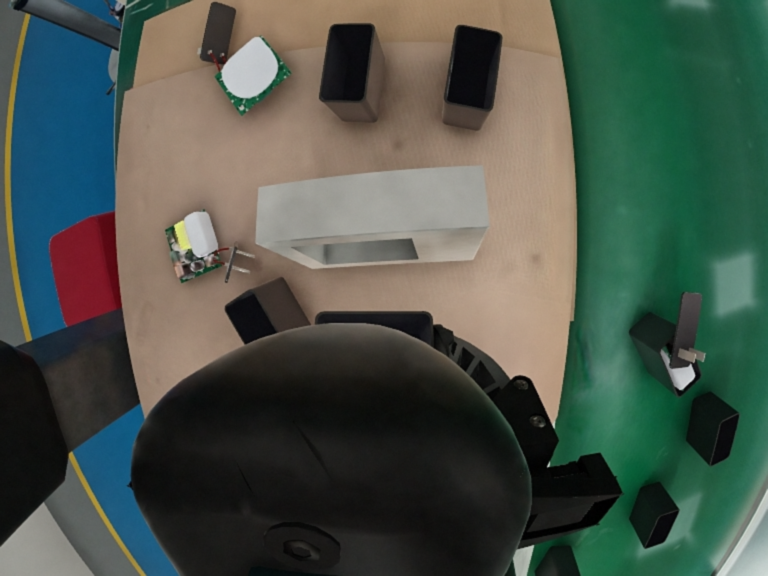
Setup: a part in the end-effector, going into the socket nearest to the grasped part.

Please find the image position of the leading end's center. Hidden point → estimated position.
[375, 323]

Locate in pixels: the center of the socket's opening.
[360, 253]

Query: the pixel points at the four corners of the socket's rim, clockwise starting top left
[290, 247], [411, 238], [418, 259], [324, 264]

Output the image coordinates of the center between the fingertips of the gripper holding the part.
[374, 338]

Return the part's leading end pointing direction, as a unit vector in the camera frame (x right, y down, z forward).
[0.00, -0.95, 0.32]

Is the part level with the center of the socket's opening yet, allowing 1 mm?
no

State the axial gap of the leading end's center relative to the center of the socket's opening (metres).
0.0381 m

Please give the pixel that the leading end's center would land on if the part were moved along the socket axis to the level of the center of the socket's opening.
[373, 252]

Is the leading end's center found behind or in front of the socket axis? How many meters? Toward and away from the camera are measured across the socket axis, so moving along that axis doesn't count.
Hard to tell from this view: somewhere between 0.0090 m in front and 0.0030 m behind. I'd look again from closer, or from another side.

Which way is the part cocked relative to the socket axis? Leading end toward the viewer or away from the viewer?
away

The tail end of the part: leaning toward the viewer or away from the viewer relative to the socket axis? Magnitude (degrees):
toward, 12°

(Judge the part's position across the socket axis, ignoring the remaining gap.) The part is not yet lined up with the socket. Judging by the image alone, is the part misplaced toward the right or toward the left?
Toward the right

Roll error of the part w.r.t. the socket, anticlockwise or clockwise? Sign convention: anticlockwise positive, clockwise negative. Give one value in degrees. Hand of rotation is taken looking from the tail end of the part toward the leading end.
-9

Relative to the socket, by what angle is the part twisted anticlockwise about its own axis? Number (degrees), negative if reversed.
-9

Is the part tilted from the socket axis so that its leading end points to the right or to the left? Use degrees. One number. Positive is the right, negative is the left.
+2

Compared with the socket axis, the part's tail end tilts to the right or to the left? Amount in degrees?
left, 2°

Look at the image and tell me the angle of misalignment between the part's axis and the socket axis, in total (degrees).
12°
